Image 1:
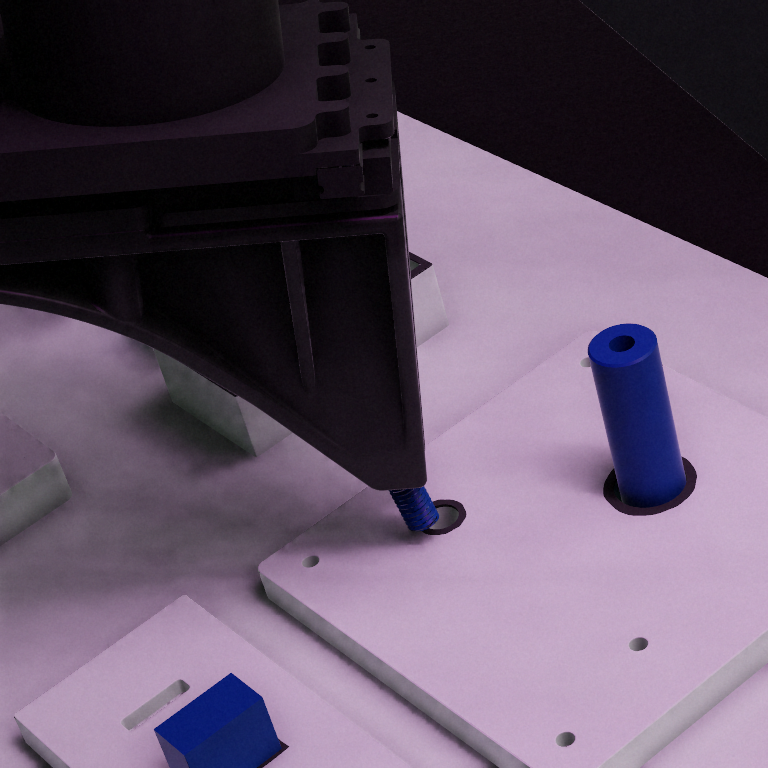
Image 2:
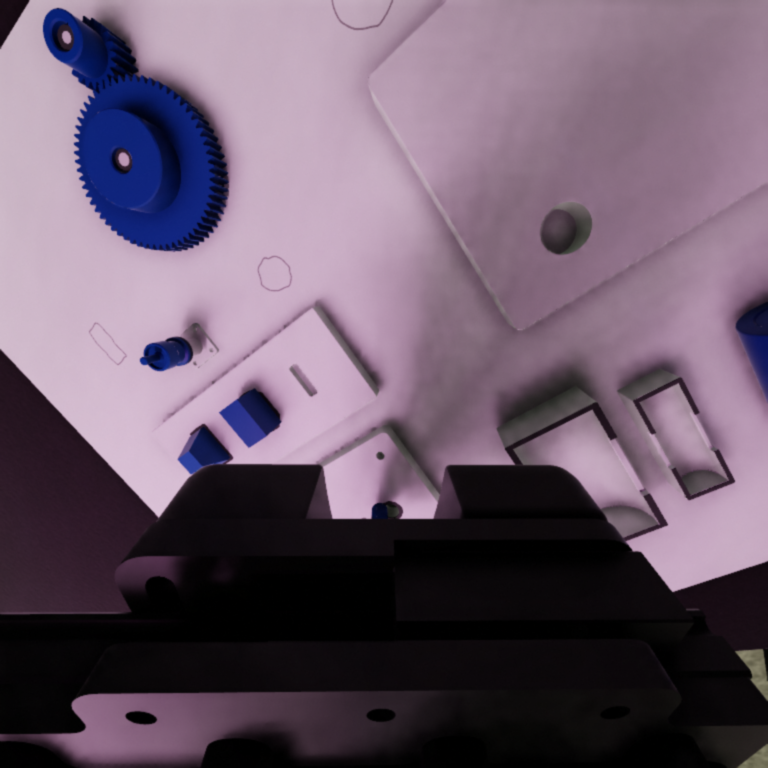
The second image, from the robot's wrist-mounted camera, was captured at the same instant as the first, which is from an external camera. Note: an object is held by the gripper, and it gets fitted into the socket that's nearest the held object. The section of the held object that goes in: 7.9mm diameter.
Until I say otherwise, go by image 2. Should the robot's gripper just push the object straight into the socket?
No. Swing the object's tail end 7° to the left and 12° further from the camera, pivoting on its leading end. Shift the object 5.8 mm to the right and 2.6 mm further from the camera. Then slide it straight in.
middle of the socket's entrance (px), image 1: (440, 516)
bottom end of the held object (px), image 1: (424, 522)
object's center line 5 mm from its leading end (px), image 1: (415, 505)
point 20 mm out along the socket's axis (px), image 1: (421, 452)
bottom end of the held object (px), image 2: (379, 509)
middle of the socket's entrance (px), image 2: (390, 511)
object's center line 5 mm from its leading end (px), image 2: (379, 514)
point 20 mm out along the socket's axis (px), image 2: (385, 540)
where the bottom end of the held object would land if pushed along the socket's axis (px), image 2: (380, 504)
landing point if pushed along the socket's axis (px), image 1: (427, 534)
